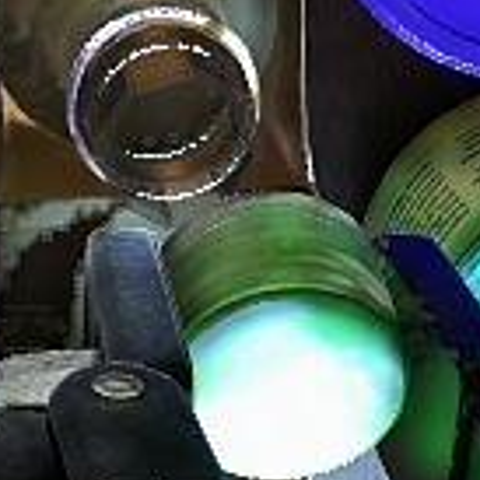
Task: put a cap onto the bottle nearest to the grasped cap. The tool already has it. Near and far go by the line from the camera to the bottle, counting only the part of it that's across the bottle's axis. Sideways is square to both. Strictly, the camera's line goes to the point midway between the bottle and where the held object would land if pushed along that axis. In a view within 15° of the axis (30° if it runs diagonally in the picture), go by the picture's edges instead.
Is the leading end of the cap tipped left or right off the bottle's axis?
Right
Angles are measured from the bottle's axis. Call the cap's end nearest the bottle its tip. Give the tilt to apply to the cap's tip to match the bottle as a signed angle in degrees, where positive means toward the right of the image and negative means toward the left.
-6°
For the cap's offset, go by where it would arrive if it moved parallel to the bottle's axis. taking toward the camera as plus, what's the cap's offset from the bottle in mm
-12.3 mm
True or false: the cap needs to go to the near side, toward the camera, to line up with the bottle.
True
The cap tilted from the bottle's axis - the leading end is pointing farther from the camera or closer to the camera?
Closer
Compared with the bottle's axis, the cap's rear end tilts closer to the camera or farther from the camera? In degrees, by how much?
11 deg farther
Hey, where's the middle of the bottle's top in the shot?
[180, 150]
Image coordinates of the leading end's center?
[262, 285]
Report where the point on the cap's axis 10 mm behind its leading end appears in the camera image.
[275, 342]
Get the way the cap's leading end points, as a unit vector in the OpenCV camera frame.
[0.00, -0.53, 0.85]
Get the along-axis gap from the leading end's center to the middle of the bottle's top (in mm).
16.4
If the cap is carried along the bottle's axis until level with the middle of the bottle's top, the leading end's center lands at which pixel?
[238, 229]
